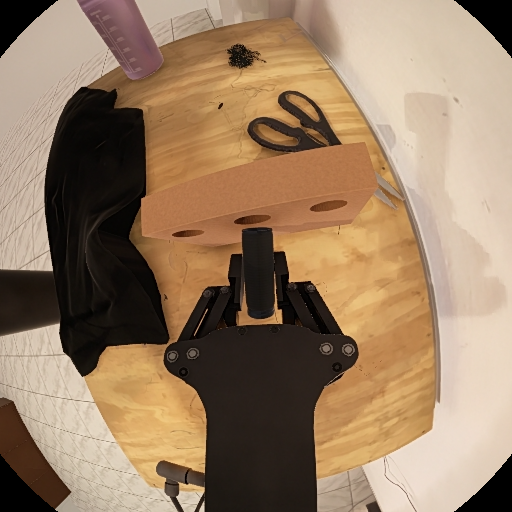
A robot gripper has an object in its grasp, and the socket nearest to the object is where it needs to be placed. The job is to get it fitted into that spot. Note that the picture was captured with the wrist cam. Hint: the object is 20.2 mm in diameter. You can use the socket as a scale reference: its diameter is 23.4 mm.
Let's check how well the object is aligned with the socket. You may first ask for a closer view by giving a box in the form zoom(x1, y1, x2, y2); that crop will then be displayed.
zoom(180, 200, 360, 380)
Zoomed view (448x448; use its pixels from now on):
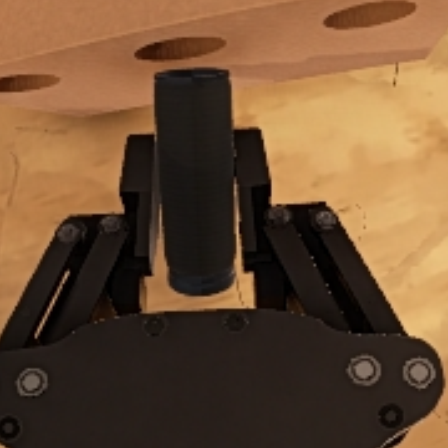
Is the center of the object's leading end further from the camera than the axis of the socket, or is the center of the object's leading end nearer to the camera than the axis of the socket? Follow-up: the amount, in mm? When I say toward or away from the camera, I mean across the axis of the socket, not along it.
Can't tell exactly from this view: somewhere between 4.0 mm nearer and 8.0 mm further. A closer look or another angle would help.
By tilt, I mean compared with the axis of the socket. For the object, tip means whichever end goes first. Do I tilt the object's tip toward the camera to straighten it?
No.
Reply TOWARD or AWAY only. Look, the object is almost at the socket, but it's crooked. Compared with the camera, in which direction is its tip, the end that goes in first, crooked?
TOWARD
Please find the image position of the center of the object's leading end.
[191, 72]
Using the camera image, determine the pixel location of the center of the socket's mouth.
[180, 49]
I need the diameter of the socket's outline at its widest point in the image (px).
93
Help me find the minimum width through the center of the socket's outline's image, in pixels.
22
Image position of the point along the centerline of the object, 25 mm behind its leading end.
[196, 166]
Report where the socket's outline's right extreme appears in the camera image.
[226, 43]
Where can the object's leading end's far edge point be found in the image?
[191, 68]
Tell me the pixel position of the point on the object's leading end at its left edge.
[153, 74]
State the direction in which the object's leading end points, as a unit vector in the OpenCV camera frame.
[-0.05, -0.97, -0.24]
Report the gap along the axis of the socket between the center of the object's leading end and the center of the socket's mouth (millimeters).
5.8
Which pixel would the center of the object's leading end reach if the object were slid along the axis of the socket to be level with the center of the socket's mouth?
[188, 50]
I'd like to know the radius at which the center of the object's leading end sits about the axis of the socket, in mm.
3.2
